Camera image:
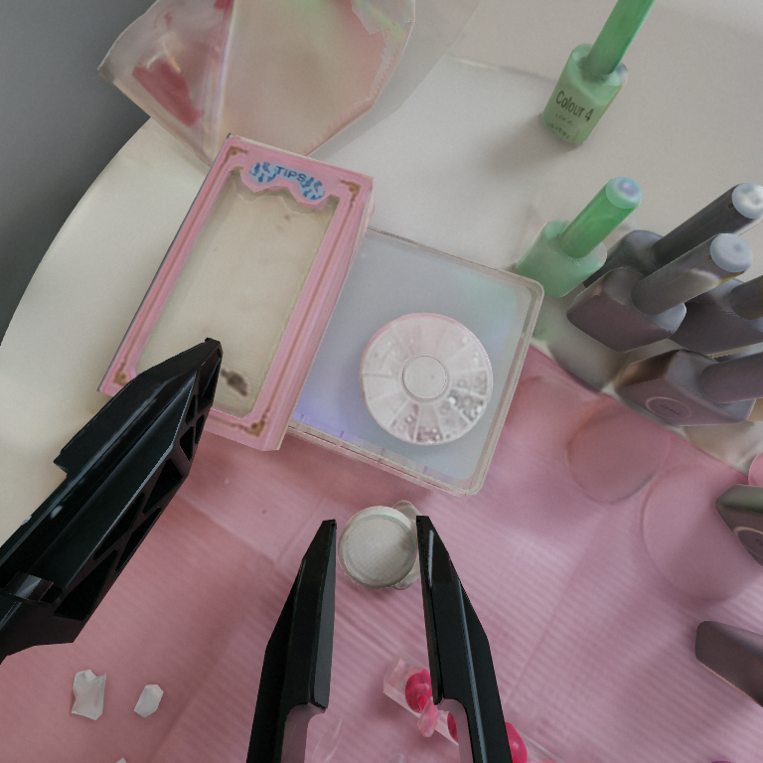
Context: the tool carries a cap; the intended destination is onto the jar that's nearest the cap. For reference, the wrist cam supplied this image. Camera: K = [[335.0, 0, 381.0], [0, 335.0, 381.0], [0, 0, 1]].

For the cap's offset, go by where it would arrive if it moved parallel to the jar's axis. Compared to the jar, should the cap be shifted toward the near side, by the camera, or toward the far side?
Toward the far side, 8.1 mm.
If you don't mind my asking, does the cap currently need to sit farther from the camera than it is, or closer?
farther
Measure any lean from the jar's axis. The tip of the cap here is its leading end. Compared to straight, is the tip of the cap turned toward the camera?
Yes
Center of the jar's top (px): [403, 548]
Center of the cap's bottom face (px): [378, 543]
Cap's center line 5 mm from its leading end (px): [378, 549]
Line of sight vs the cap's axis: 26 deg
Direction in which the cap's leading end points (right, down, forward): [0.01, -0.01, 1.00]
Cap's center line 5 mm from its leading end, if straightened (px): [378, 547]
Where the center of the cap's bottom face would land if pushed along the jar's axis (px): [378, 531]
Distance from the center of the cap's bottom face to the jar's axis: 13.2 mm
